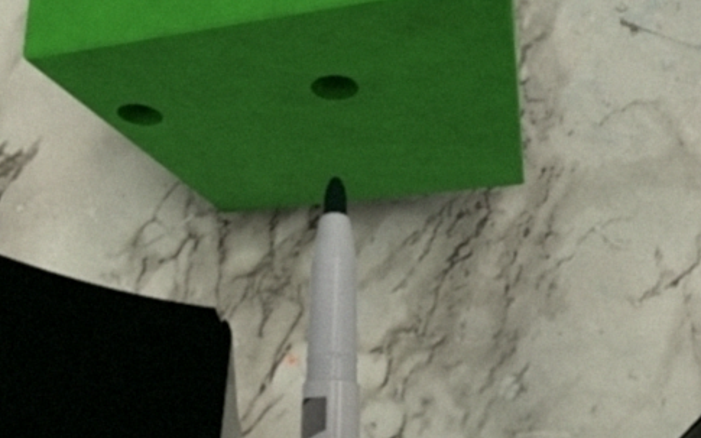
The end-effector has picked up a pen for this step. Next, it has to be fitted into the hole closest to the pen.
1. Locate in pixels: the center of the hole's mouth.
(334, 88)
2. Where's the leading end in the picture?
(335, 176)
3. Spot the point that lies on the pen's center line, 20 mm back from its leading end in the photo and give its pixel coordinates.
(333, 275)
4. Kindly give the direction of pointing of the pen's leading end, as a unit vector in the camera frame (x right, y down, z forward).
[0.01, -0.96, 0.27]
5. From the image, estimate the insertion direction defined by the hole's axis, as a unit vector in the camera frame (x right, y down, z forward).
[0.00, -0.98, 0.21]
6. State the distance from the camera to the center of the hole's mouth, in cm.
14.9 cm
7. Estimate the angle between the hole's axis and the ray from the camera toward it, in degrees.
60.1
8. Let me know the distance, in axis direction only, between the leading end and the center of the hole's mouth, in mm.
21
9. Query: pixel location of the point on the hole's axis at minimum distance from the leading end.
(334, 184)
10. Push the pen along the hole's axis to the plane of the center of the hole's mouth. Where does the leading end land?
(336, 77)
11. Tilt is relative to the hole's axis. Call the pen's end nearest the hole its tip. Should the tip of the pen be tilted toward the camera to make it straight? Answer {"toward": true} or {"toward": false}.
{"toward": true}
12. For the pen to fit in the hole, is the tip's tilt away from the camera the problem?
Yes
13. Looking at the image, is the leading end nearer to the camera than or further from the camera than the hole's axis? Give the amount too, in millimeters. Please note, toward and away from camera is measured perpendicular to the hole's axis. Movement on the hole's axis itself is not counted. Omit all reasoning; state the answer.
4 mm nearer
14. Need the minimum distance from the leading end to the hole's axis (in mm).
4
